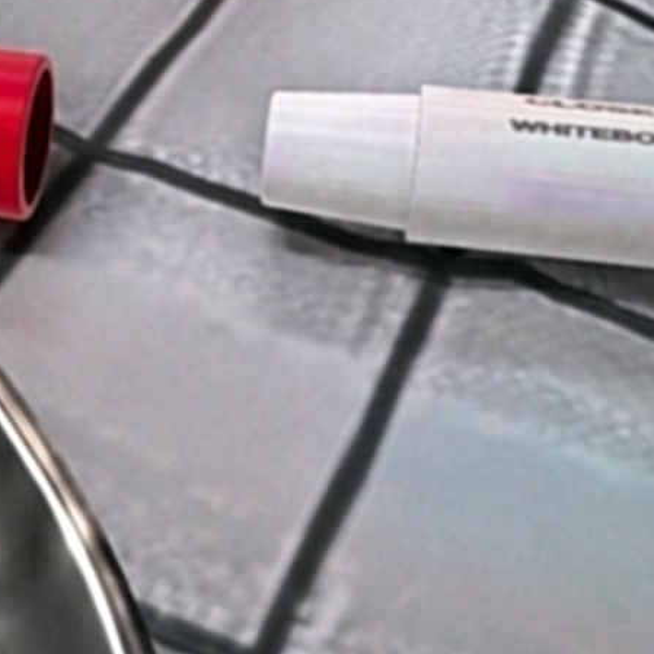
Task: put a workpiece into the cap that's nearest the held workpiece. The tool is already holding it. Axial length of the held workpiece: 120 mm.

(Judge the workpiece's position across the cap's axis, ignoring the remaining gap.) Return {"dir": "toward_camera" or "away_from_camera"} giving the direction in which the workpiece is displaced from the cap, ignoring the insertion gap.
{"dir": "away_from_camera"}
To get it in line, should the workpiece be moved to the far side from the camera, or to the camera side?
To the camera side, 2.1 mm.
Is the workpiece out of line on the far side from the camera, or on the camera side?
On the far side from the camera, 2.1 mm.
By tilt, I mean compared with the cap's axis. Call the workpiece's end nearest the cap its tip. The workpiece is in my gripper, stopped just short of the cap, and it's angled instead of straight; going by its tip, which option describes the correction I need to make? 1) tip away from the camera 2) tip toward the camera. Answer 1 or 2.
2
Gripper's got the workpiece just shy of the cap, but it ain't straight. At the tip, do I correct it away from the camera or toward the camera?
Toward
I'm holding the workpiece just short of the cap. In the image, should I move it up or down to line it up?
down
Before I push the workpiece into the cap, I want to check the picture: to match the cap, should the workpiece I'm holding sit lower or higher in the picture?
lower
